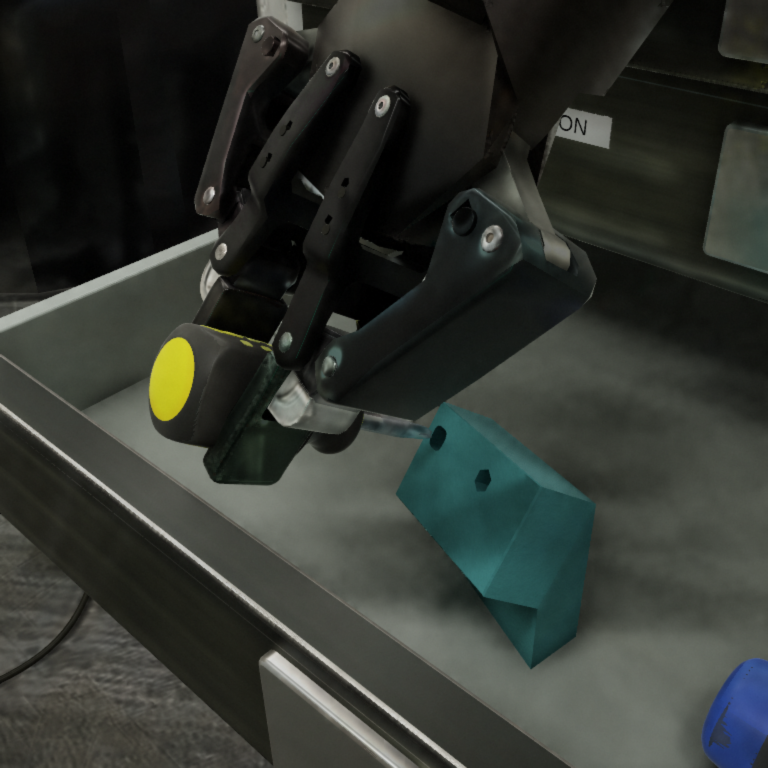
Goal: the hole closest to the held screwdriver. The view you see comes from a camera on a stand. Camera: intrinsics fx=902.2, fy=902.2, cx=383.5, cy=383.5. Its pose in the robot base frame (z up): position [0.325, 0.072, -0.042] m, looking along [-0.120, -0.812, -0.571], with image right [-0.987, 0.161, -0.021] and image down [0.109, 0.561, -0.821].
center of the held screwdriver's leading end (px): (429, 434)
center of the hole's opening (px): (437, 438)
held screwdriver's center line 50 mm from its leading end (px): (312, 408)
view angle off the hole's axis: 55 deg
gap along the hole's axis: 3.1 mm
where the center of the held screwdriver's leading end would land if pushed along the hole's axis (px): (437, 436)

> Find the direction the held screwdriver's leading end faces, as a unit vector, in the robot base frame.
[-0.77, -0.32, -0.55]

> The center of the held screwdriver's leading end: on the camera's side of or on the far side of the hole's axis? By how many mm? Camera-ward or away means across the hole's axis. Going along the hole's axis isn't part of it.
far side, 0.7 mm

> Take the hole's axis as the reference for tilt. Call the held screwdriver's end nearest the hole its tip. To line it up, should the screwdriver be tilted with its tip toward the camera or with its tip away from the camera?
Tilt it 11° with its tip toward the camera.

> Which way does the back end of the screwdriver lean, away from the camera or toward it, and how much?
Toward the camera, 11 degrees.

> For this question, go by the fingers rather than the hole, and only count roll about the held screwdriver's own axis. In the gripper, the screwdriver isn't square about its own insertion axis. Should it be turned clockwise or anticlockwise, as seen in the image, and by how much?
clockwise, 34°

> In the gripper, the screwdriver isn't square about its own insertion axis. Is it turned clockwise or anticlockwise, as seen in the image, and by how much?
anticlockwise, 34°

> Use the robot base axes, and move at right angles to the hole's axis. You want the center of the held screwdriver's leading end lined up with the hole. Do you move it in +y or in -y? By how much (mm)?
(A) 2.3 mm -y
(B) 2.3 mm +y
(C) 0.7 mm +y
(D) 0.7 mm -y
C
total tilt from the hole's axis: 12 deg
